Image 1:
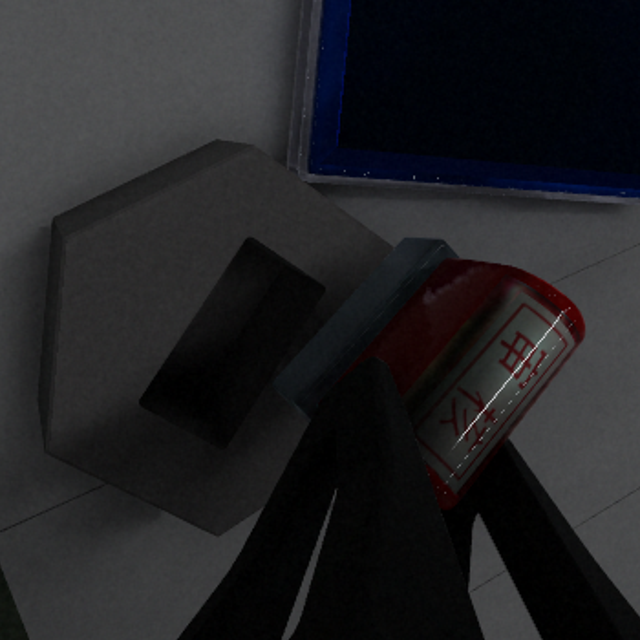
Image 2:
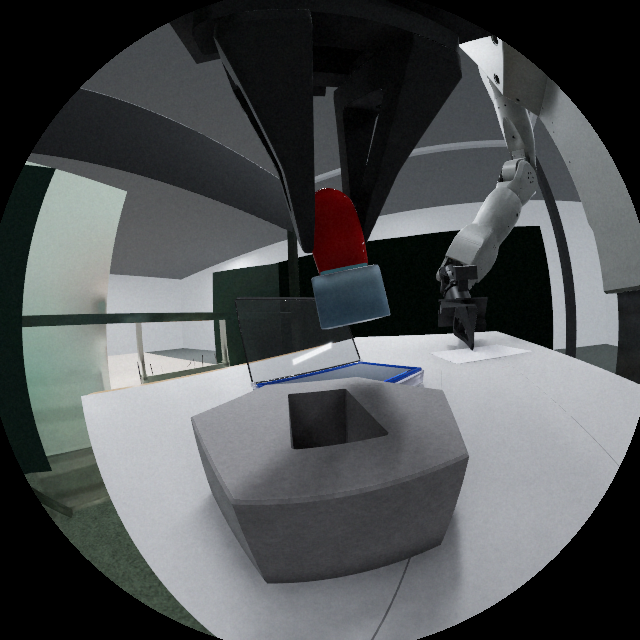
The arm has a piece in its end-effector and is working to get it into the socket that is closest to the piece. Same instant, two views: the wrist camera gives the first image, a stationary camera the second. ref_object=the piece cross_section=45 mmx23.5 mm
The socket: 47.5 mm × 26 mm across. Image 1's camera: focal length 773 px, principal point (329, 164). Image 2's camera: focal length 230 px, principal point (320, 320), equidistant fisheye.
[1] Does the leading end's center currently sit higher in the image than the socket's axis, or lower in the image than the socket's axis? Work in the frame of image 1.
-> Higher
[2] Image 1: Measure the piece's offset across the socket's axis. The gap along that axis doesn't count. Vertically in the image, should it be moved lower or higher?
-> Lower
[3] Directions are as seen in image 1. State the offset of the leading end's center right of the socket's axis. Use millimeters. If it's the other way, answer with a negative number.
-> 23.6
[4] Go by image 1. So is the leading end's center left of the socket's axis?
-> No
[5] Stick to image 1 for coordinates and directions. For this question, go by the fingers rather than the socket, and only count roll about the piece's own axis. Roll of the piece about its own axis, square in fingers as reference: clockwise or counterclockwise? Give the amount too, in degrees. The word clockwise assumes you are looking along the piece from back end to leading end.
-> 13° clockwise
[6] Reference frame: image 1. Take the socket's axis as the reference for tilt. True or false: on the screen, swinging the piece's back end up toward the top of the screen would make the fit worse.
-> True
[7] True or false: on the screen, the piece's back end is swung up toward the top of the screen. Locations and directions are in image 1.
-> True
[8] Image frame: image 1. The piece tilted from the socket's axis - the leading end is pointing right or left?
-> Right
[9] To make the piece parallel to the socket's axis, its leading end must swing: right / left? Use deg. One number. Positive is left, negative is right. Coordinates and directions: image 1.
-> 4
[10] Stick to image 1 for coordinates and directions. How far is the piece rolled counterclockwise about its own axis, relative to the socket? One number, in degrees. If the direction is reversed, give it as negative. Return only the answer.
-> -13
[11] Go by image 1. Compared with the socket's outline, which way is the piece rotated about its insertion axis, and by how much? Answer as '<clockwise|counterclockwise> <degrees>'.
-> clockwise 13
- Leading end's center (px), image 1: (375, 343)
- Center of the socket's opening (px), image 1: (236, 343)
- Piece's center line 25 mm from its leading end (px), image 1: (425, 362)
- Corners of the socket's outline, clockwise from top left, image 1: (248, 234), (327, 287), (224, 451), (136, 404)
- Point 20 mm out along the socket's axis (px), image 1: (262, 368)
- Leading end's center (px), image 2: (352, 323)
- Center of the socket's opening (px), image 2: (326, 410)
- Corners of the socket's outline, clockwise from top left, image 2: (287, 393), (345, 388), (390, 434), (291, 449)
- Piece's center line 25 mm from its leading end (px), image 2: (339, 267)
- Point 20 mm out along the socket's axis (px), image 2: (323, 354)
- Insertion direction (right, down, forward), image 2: [0.06, 1.00, -0.01]
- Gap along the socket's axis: 29.2 mm
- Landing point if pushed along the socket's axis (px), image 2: (355, 390)
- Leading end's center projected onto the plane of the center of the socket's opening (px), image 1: (324, 311)
